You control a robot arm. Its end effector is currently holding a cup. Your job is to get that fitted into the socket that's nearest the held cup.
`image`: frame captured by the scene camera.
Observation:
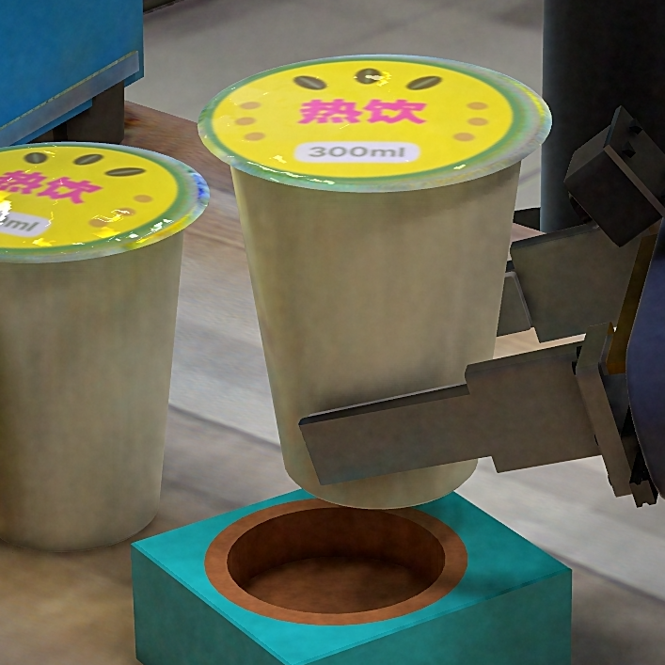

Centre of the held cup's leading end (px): [381, 464]
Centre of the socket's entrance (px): [336, 559]
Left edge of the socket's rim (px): [226, 560]
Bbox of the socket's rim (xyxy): [227, 507, 445, 613]
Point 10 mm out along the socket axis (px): [335, 527]
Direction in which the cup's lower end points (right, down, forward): [0.01, 0.89, 0.46]
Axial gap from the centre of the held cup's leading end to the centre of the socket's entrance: 17.5 mm
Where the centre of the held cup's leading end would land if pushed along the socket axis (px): [381, 519]
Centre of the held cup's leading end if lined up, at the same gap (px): [335, 503]
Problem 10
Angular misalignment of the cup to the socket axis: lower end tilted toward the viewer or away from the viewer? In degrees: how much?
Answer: Away, 1°
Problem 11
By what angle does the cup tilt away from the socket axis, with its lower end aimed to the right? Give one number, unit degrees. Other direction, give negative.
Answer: 0
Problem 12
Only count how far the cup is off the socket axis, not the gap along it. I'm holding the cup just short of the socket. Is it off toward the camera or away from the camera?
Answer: It's off away from the camera.
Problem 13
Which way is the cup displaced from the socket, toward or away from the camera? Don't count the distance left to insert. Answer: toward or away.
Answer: away
